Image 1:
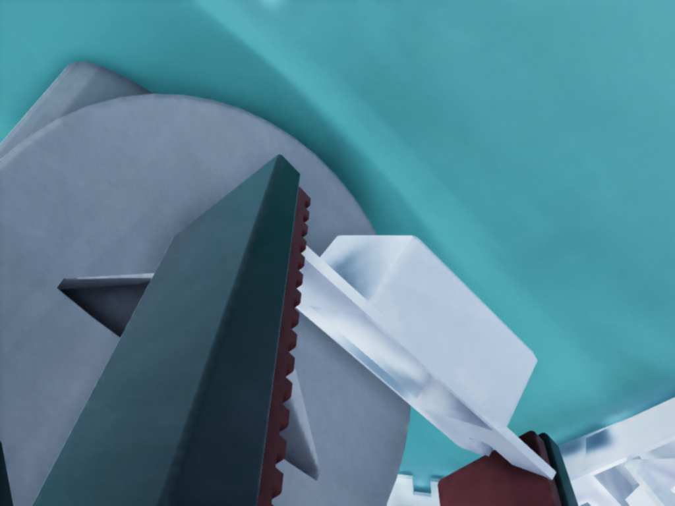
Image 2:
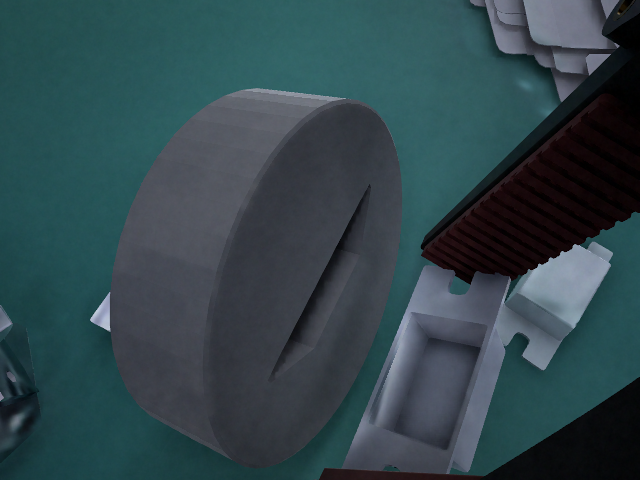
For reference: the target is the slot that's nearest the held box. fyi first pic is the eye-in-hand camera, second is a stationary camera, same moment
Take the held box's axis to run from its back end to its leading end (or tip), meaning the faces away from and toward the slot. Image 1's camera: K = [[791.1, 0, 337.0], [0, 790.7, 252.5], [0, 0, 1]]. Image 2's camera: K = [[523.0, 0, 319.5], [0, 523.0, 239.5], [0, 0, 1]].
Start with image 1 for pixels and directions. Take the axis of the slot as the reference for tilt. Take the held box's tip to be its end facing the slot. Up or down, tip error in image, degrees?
Up 8°

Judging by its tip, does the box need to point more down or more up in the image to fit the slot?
down

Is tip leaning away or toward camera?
away

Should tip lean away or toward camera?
toward

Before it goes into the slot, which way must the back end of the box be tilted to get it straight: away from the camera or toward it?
The back end must be tilted 9° away from the camera.

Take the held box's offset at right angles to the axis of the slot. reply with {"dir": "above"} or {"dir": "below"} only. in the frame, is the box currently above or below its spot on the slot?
{"dir": "above"}

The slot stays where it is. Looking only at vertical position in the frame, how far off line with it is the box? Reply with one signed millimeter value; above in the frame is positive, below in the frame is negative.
+1.7 mm

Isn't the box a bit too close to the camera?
No

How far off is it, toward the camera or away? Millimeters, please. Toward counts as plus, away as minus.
-18.9 mm

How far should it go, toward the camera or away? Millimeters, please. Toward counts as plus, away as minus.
+18.9 mm
